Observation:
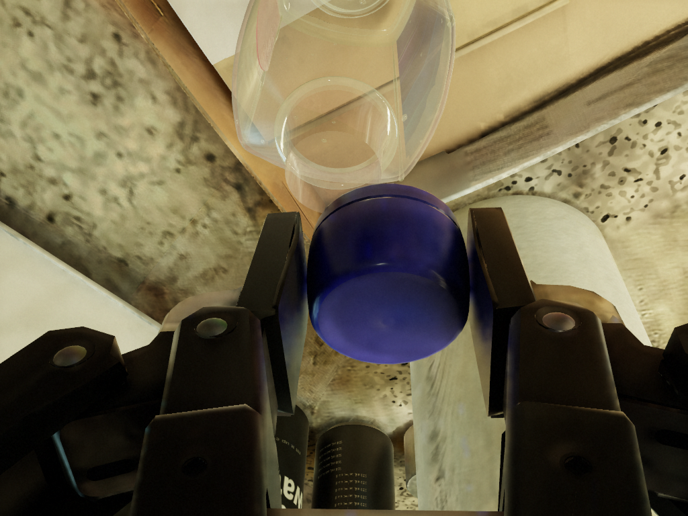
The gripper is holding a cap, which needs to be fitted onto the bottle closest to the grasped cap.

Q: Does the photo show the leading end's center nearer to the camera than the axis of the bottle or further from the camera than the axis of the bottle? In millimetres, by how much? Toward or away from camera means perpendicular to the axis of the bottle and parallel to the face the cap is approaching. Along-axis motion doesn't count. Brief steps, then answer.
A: Leading end at [386, 238], bottle at [333, 174]
Gap along the axis ≈ 25.5 mm
Pushed straight on, it lands at [384, 172]
Its miss has a component of 3.7 px nearer to the camera
Scale that way ≈ 3.66 px/mm
Offset = 3.7 / 3.66 = 1.0 mm
So: 1.0 mm nearer

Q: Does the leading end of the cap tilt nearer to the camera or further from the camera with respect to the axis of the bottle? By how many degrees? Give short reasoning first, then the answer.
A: Leading end at [386, 238]
20 mm back along its center line: [388, 313]
If it were straight, that would be at [388, 306]
The difference has a component of 7.8 px further from the camera
At about 4.03 px/mm, that's 7.8 / 4.03 = 1.9 mm
Its tail end leans asin(1.9 / 20) = 5° that way, so its leading end points nearer to the camera
So: 5° nearer

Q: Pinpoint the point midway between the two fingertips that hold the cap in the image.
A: [387, 248]
